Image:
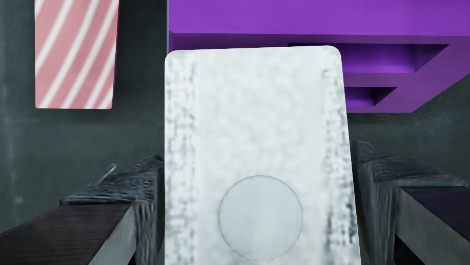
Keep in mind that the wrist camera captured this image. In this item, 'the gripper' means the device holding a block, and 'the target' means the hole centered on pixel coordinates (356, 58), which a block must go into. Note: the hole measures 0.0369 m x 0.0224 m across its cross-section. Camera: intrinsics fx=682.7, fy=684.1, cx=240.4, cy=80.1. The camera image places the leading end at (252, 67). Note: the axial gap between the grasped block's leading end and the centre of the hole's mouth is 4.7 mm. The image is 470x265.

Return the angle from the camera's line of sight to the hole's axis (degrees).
73

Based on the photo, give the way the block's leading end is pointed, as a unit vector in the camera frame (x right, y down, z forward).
[-0.03, -0.93, 0.36]

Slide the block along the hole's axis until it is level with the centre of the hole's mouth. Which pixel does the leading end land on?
(251, 47)

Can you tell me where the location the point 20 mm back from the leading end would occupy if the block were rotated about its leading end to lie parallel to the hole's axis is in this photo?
(255, 157)

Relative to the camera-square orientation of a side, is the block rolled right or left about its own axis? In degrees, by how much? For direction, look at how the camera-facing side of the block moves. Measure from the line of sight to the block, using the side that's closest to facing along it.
1° right

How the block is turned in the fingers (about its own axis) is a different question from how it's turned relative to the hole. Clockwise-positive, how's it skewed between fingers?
-2°

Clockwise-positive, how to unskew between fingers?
+2°

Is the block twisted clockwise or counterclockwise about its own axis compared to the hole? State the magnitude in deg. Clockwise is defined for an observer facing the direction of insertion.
7° counterclockwise

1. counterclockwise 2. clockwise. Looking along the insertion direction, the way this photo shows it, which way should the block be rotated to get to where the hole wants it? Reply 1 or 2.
2

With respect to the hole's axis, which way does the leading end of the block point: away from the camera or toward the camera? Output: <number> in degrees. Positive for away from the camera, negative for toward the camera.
5

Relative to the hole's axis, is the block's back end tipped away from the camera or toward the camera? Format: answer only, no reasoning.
toward

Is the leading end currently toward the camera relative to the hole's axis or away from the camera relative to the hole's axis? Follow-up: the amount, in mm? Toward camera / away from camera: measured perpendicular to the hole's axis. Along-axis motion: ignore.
13.3 mm toward

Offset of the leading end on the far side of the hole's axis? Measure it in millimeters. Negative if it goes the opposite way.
-13.3
